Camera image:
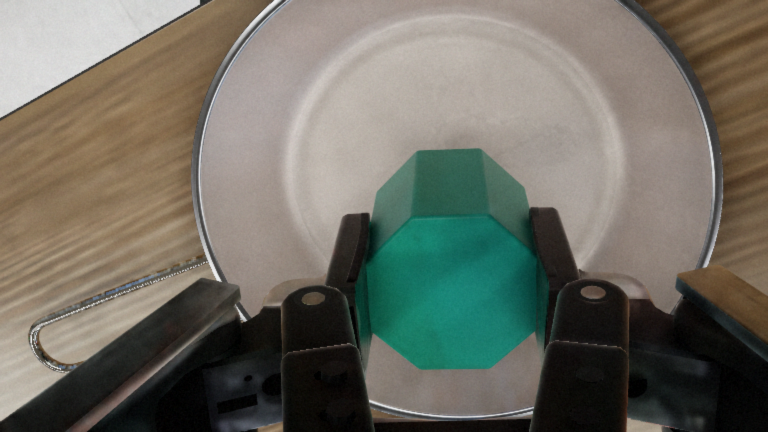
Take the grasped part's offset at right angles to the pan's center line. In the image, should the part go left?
Yes

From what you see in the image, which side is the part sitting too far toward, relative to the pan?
The right

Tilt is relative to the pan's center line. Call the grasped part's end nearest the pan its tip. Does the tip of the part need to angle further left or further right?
Further right
